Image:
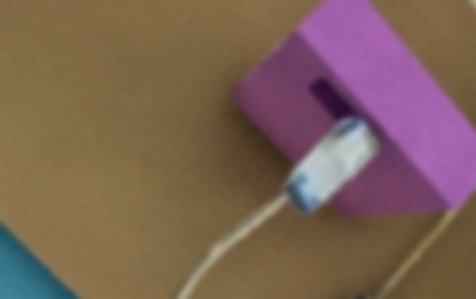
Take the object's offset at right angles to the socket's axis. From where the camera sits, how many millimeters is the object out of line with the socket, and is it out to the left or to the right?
11.1 mm, to the right
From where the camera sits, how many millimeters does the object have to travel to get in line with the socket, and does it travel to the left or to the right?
11.1 mm, to the left
